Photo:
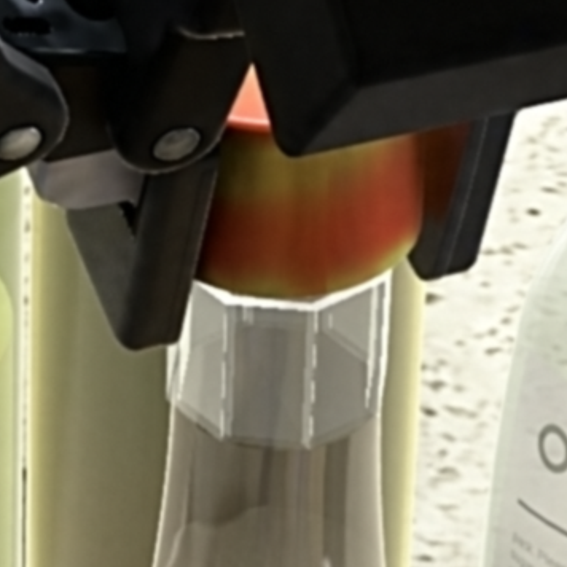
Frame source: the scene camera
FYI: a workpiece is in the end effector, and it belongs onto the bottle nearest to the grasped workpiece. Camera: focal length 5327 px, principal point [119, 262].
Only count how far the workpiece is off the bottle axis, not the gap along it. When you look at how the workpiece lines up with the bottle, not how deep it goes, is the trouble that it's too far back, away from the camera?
No
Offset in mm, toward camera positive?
2.7 mm
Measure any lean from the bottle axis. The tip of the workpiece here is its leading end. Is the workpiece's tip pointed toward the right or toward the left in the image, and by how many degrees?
Toward the right, 2°
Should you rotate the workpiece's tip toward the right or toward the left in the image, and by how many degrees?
Toward the left, 2°
